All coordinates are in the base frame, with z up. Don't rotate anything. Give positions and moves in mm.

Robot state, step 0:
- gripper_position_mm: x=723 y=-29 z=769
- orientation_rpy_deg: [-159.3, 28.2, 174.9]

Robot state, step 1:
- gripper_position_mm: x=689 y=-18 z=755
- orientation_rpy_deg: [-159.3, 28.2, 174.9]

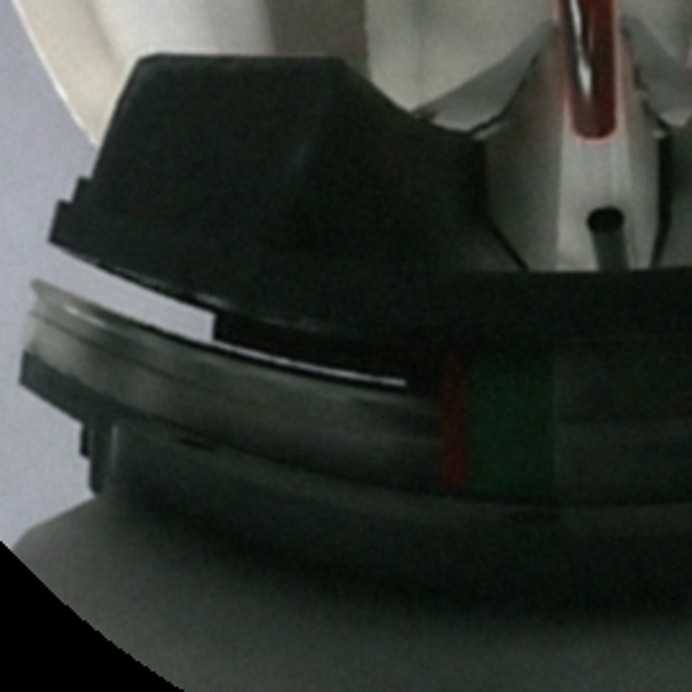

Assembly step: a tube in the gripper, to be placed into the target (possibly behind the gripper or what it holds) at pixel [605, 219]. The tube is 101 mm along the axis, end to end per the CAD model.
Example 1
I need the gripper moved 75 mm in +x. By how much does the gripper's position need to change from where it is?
x=75 y=0 z=0
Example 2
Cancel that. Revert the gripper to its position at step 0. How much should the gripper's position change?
x=34 y=-11 z=14
